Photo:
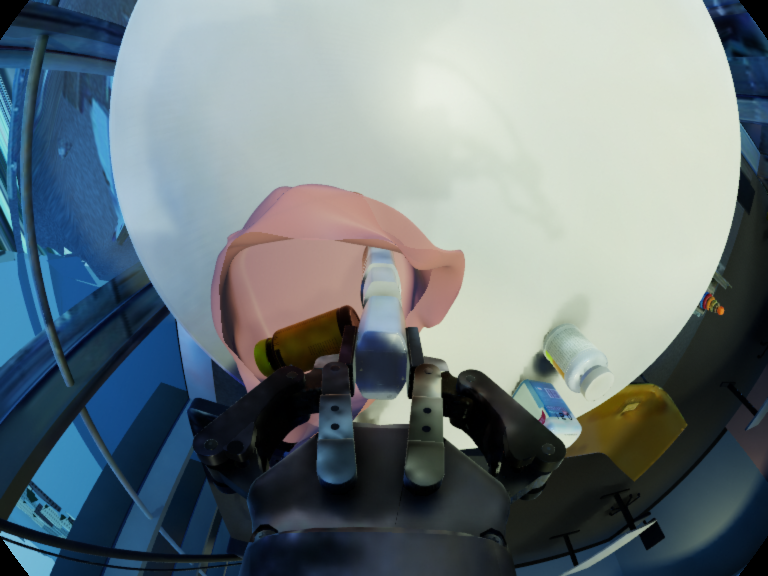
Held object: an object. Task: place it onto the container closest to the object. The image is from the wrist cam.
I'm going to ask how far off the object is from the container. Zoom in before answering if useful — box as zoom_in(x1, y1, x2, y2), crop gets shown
zoom_in(310, 250, 440, 380)
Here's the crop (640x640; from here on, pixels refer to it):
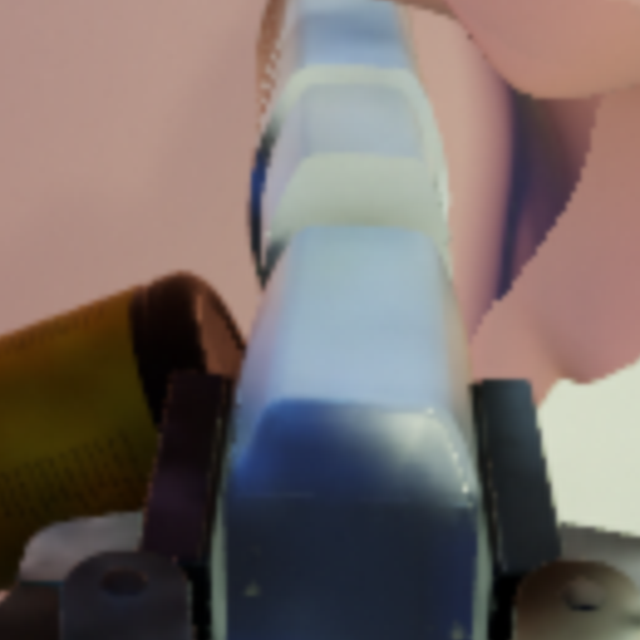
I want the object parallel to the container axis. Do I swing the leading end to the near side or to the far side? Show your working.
Leading end at (356, 383)
30 mm back along its center line: (351, 510)
If it were straight, that would be at (366, 515)
The difference has a component of 6.1 px to the near side
At about 7.02 px/mm, that's 6.1 / 7.02 = 0.9 mm
Its rear end leans asin(0.9 / 30) = 2° that way, so its leading end points to the far side
=> Near side
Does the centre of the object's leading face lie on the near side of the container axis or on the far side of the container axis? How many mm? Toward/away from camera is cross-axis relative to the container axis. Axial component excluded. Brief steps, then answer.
Leading end at (356, 383), container at (356, 296)
Gap along the axis ≈ 4.4 mm
Pushed straight on, it lands at (355, 366)
Its miss has a component of 69.5 px to the far side
Scale that way ≈ 6.58 px/mm
Offset = 69.5 / 6.58 = 10.6 mm
=> Far side, 10.6 mm
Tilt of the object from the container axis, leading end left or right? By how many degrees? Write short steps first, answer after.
Leading end at (356, 383)
30 mm back along its center line: (351, 510)
If it were straight, that would be at (366, 515)
The difference has a component of 14.5 px left
At about 8.69 px/mm, that's 14.5 / 8.69 = 1.7 mm
Its rear end leans asin(1.7 / 30) = 3° that way, so its leading end points right
=> Right, 3°
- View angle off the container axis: 28°
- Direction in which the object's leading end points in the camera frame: [0.01, -0.37, 0.93]
